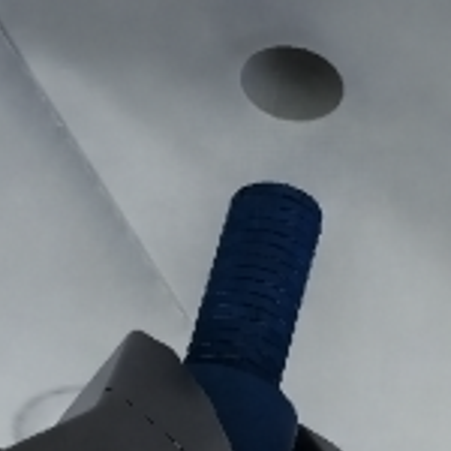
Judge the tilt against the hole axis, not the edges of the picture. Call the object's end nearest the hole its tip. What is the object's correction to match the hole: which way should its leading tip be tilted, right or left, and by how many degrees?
Left, 3 degrees

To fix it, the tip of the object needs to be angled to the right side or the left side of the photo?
It needs to be angled to the left side.

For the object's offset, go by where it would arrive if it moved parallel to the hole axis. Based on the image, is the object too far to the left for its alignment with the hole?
No

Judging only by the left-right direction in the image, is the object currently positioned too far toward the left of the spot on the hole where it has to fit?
No

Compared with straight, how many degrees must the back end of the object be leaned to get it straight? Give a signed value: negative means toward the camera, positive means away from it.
-6°

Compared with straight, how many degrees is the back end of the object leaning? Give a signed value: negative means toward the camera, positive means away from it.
+6°

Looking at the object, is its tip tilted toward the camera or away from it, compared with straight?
toward

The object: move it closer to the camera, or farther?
Closer

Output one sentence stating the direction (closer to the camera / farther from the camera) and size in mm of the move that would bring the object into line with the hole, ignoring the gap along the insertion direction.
Move it 4.7 mm closer to the camera.
